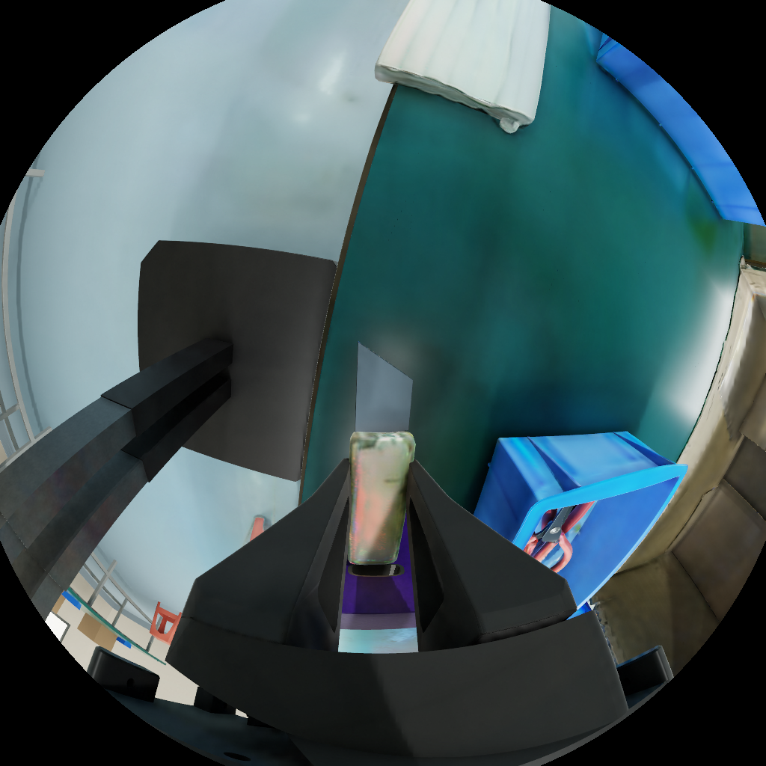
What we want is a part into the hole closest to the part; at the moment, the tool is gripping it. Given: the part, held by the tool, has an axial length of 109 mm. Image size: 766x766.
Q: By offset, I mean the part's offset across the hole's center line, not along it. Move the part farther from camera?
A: No
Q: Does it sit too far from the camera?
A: Yes.
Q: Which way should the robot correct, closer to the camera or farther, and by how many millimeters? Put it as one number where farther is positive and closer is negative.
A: -1.5 mm
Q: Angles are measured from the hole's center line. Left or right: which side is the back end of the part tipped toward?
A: Left
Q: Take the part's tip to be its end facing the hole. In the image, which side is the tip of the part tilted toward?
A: Right
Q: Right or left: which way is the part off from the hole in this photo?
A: It's off to the left.
